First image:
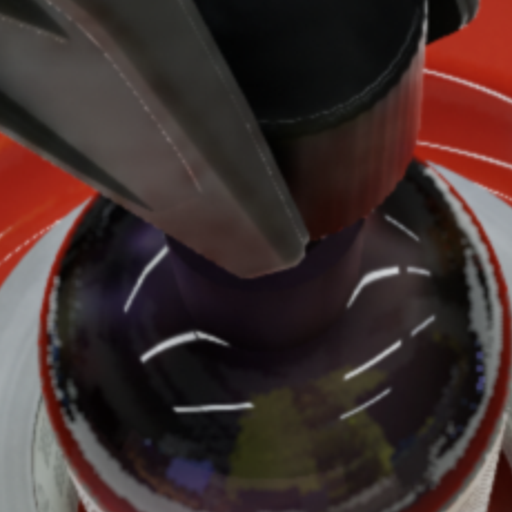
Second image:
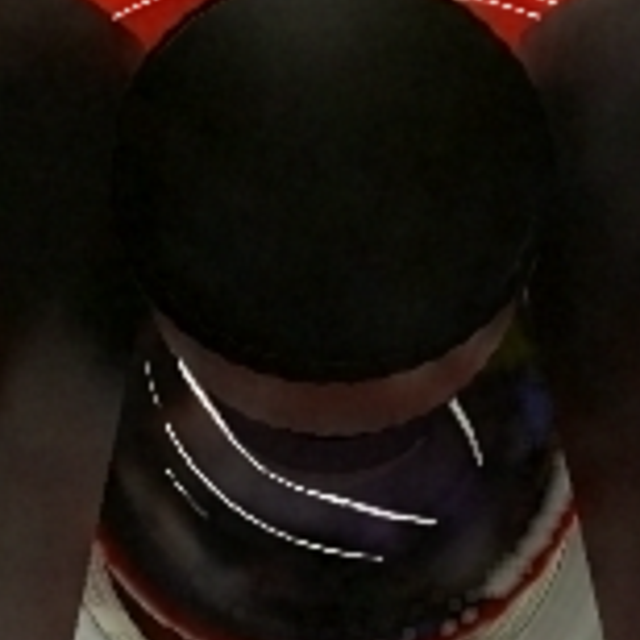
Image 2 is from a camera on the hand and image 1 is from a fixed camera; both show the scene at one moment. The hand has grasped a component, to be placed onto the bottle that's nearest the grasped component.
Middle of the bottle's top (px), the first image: (261, 193)
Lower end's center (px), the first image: (277, 117)
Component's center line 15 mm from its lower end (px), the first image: (274, 34)
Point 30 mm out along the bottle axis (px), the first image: (248, 45)
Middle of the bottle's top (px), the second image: (331, 344)
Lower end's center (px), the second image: (333, 251)
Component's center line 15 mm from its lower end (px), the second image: (333, 183)
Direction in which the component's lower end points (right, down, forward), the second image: [0.04, 0.39, 0.92]
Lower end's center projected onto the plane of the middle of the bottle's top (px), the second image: (331, 312)
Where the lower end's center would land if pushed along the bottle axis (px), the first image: (283, 206)
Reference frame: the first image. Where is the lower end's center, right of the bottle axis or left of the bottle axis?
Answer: Right
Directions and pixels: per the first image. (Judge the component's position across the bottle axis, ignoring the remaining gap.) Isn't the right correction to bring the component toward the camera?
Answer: No
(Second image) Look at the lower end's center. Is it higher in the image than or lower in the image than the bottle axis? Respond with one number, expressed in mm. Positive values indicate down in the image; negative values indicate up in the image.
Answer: -3
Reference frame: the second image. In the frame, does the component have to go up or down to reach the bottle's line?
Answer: It has to go down in the frame.
